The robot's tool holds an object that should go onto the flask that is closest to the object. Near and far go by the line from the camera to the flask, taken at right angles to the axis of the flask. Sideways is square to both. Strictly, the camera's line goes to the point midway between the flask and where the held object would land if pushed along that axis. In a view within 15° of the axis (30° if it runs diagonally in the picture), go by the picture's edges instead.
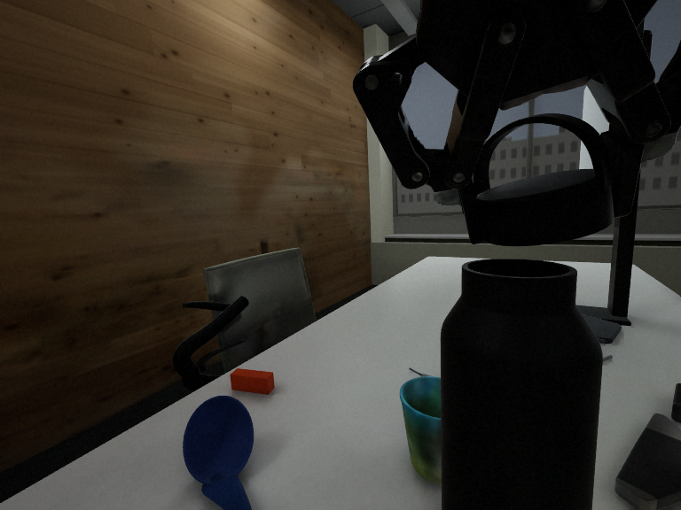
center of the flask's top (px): (515, 266)
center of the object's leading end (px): (540, 227)
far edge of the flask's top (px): (516, 258)
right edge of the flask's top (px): (577, 269)
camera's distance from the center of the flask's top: 18.8 cm
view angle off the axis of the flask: 79°
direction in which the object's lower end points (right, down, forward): [0.28, 0.93, 0.23]
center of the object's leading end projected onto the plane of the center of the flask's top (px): (539, 262)

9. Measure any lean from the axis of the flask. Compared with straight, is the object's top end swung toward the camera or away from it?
The top end is swung toward the camera.

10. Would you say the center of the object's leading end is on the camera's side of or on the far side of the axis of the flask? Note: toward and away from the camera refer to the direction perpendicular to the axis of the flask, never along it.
far side

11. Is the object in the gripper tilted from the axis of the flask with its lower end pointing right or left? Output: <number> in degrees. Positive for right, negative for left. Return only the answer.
9
